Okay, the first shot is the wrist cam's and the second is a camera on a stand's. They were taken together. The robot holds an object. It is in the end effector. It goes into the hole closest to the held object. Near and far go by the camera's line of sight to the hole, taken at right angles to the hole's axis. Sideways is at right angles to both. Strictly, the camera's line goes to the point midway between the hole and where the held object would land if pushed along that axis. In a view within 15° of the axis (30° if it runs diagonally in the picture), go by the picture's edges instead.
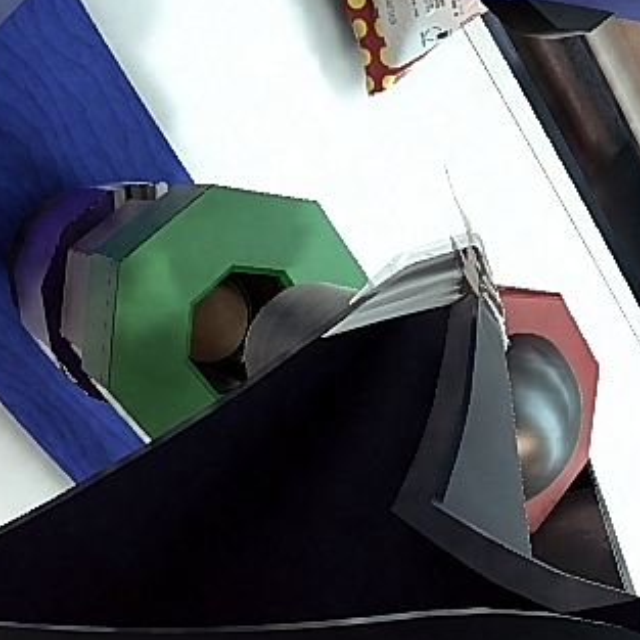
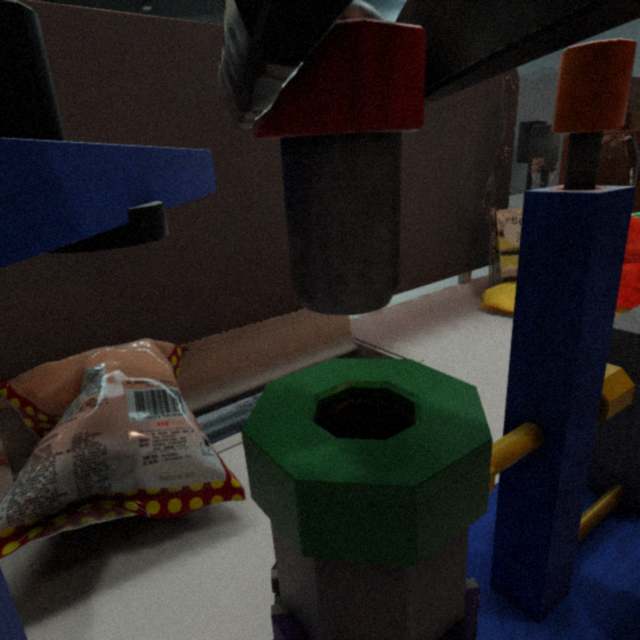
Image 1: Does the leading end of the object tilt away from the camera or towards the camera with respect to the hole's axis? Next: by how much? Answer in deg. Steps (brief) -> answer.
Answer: If it were straight, the object would be seen about 32° from end-on
It's seen about 31° from end-on
Its tail end leans 32 - 31 = 1° towards the camera, so its leading end points away from the camera
So: Away, 1 degree
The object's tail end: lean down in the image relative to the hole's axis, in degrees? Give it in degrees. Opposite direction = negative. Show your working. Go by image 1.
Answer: Leading end at (297, 349)
50 mm back along its center line: (497, 417)
If it were straight, that would be at (500, 413)
The difference has a component of 4.9 px down in the image
At about 7.86 px/mm, that's 4.9 / 7.86 = 0.6 mm
Its tail end leans asin(0.6 / 50) = 1° that way, so its leading end points up in the image
So: 1
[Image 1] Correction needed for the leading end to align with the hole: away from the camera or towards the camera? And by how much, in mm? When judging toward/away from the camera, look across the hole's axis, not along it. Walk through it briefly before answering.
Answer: Image 1: leading end at (297, 349), hole at (251, 335)
Image 2: leading end at (345, 300), hole at (363, 407)
Let g be the gap along the axis, d the offset away from image 1's camera, and s the offset downward in image 1
s ≈ -0.6 mm
In image 1 it looks 8.4 mm out along the axis: 0.48 g + 0.88 d = 8.4
In image 2 it looks 24.6 mm out along the axis: 0.86 g + 0.47 d - 0.18 s = 24.6
Solving: g = 33.1 mm, d = -8.5 mm
So: Away, 8.5 mm
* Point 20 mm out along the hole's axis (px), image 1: (298, 352)
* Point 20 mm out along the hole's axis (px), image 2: (361, 339)
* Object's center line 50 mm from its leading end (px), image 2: (338, 58)
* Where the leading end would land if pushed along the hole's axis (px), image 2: (350, 423)
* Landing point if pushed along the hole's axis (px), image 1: (219, 320)
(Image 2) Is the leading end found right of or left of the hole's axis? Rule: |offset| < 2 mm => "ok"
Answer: Left
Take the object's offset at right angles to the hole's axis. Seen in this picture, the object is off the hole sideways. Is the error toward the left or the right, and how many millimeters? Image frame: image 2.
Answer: Toward the left, 3.6 mm
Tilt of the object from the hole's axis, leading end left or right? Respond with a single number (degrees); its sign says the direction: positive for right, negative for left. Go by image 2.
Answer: -1
